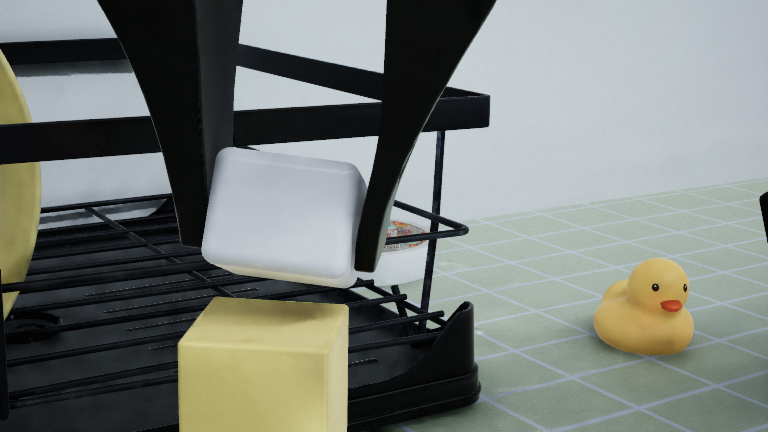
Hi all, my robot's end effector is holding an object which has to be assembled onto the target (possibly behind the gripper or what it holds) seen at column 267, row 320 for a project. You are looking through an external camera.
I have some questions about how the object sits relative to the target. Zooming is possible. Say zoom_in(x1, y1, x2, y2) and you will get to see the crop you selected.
zoom_in(90, 100, 400, 410)
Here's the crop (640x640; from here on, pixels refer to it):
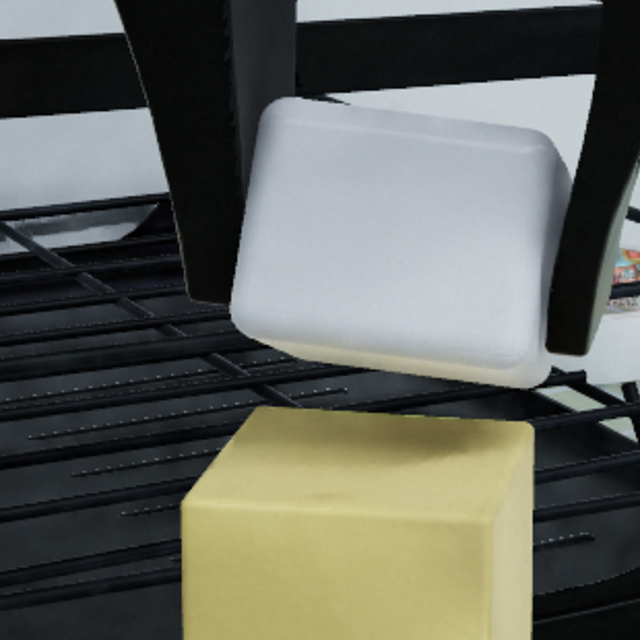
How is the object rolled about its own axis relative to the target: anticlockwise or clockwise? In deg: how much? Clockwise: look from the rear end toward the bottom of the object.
anticlockwise, 1 degree
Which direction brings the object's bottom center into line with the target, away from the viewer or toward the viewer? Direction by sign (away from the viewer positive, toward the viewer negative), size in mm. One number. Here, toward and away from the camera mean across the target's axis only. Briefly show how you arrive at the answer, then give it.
Bottom at (395, 364), target at (365, 456)
Gap along the axis ≈ 9.2 mm
Pushed straight on, it lands at (395, 441)
Its miss has a component of 14.2 px away from the viewer
Scale that way ≈ 2.81 px/mm
Offset = 14.2 / 2.81 = 5.1 mm
Answer: -5.1
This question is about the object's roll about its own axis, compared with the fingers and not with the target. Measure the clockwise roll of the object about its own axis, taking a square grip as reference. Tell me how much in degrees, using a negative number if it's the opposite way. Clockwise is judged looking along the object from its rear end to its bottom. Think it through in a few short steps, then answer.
Across its bottom, its midline runs from (257, 346) to (534, 383)
Square in the fingers, that would run from (257, 346) to (534, 383)
So it's rolled about 0°
Answer: 0
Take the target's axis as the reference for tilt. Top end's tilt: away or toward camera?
away
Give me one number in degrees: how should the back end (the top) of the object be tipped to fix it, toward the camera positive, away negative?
+20°
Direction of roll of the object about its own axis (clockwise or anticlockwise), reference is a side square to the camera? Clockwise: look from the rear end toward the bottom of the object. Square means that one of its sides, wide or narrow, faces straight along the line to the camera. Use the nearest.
clockwise
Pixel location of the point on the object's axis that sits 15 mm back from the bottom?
(414, 235)
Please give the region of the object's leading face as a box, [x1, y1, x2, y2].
[226, 333, 547, 393]
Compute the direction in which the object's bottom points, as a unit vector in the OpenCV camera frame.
[-0.13, 0.98, -0.12]
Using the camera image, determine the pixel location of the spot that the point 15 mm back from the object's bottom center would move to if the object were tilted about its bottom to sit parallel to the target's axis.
(395, 237)
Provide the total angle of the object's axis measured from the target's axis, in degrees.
22 degrees
